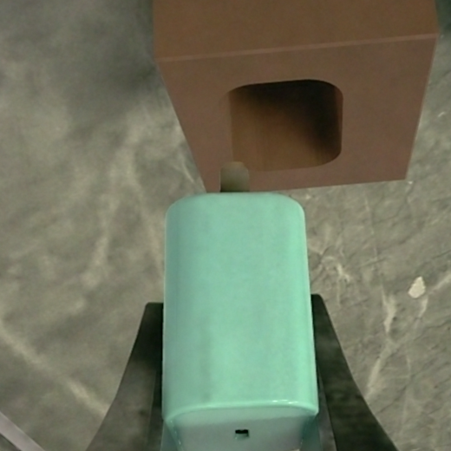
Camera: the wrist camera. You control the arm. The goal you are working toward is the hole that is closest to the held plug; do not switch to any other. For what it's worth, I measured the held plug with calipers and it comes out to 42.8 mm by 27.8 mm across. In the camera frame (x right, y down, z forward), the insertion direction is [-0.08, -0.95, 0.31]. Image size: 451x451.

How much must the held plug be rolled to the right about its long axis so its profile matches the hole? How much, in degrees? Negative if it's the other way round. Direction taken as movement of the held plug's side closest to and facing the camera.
-6

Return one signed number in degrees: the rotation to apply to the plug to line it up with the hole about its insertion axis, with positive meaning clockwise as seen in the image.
-6

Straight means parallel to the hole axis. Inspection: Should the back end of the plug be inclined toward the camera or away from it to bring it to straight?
The back end should be inclined 7° away from the camera.

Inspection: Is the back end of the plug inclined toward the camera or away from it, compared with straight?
The back end is inclined 7° toward the camera.

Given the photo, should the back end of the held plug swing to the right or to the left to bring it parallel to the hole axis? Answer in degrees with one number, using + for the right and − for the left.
1

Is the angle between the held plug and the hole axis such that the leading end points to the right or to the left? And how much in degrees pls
1 degree right

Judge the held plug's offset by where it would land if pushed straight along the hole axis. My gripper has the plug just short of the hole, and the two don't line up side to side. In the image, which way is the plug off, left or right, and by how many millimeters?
Left, 12.4 mm

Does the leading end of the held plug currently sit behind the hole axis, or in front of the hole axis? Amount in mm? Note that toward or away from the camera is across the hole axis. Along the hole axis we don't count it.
10.4 mm in front

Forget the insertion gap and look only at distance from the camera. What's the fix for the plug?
Move it away from the camera.

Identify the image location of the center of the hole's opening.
(284, 130)

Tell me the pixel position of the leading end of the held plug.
(234, 178)

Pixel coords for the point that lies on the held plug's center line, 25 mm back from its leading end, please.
(237, 279)

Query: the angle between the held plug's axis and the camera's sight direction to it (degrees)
58

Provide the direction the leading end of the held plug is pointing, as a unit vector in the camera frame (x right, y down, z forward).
[-0.06, -0.91, 0.42]

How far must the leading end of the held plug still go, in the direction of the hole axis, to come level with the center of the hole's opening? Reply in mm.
17.2 mm

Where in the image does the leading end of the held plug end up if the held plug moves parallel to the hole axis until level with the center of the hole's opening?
(230, 111)
